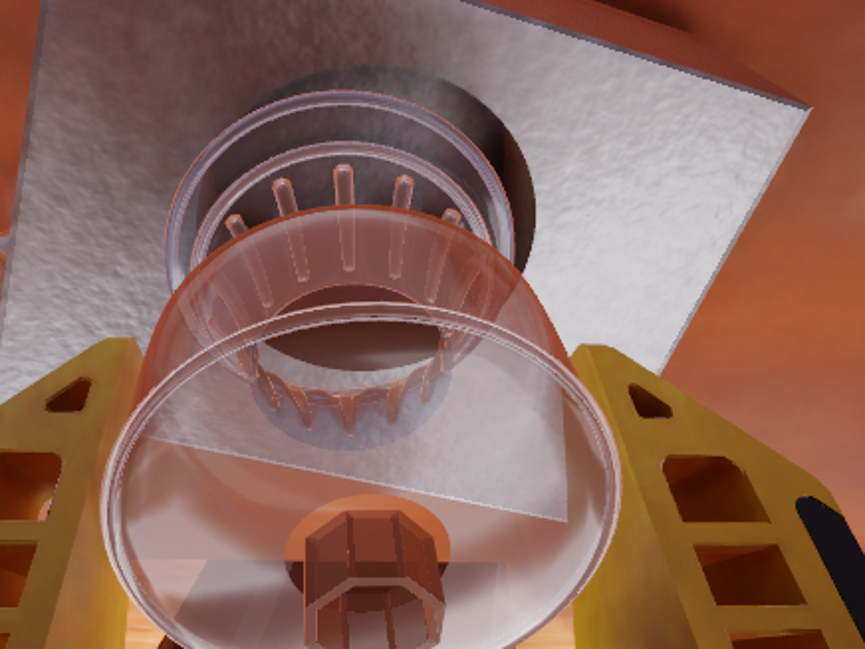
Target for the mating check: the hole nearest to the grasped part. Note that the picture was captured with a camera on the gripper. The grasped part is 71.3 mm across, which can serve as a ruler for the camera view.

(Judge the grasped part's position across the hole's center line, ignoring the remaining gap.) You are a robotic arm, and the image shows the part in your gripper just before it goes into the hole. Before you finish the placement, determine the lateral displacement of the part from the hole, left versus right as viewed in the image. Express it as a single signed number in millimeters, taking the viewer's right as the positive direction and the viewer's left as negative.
-6.1 mm
